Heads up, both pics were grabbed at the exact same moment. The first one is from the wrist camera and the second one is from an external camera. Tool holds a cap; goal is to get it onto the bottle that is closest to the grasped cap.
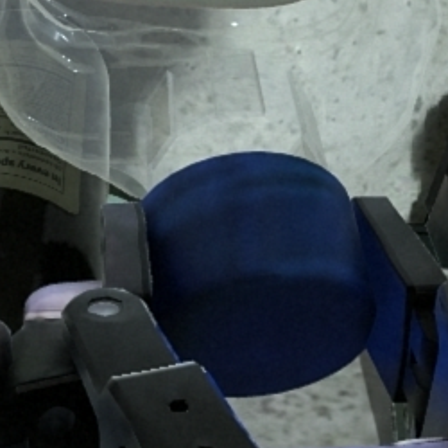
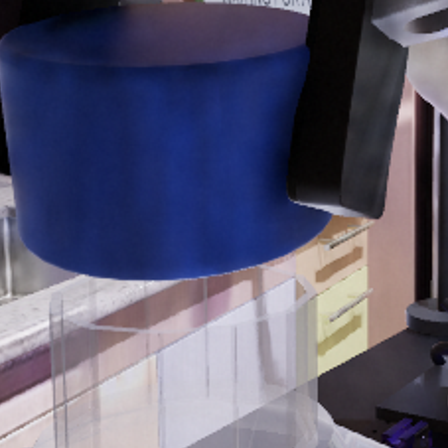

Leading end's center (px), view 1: [241, 223]
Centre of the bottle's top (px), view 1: [236, 186]
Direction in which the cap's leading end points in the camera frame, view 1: [-0.02, -0.76, 0.65]
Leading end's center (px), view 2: [181, 217]
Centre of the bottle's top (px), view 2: [185, 292]
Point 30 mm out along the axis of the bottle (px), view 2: [180, 76]
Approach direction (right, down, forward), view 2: [-0.01, 0.99, 0.14]
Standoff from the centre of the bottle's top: 11 mm
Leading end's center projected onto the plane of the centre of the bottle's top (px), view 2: [183, 293]
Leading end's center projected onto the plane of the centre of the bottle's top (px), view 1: [236, 187]

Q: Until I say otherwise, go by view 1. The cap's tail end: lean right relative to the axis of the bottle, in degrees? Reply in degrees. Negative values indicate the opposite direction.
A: 1

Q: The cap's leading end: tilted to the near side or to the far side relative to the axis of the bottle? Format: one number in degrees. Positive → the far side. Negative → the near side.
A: -11

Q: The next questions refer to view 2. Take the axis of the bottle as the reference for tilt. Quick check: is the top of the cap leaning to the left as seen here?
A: Yes.
